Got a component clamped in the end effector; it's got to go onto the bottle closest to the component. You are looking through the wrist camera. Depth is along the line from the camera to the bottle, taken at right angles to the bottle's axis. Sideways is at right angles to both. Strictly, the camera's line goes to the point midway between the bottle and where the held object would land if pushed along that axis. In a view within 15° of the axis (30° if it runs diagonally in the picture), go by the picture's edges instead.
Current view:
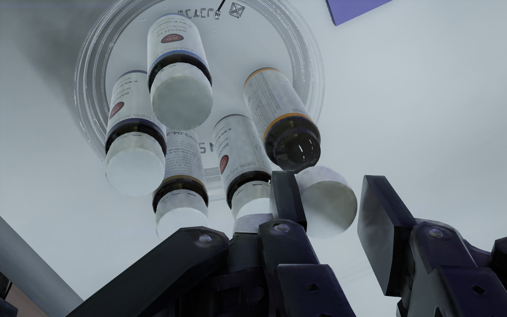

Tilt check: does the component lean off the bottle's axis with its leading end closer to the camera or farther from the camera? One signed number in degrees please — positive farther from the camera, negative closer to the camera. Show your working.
If it were straight, the component would be seen about 38° from end-on
It's seen about 28° from end-on
Its rear end leans 38 - 28 = 10° closer to the camera, so its leading end points farther from the camera
=> 10
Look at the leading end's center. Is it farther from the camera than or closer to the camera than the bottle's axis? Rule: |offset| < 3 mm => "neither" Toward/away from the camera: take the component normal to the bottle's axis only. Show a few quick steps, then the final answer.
Leading end at [316, 193], bottle at [298, 154]
Gap along the axis ≈ 32.4 mm
Pushed straight on, it lands at [293, 148]
Its miss has a component of 8.2 px closer to the camera
Scale that way ≈ 2.11 px/mm
Offset = 8.2 / 2.11 = 3.9 mm
=> closer
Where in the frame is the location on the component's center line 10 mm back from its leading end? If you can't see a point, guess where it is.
[323, 206]
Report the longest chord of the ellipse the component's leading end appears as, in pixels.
60 px
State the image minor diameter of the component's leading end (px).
53 px
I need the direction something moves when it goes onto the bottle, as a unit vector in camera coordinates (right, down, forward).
[-0.17, -0.50, 0.85]
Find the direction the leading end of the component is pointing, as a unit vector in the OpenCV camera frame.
[-0.11, -0.35, 0.93]
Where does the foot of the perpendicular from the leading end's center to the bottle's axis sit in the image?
[321, 200]
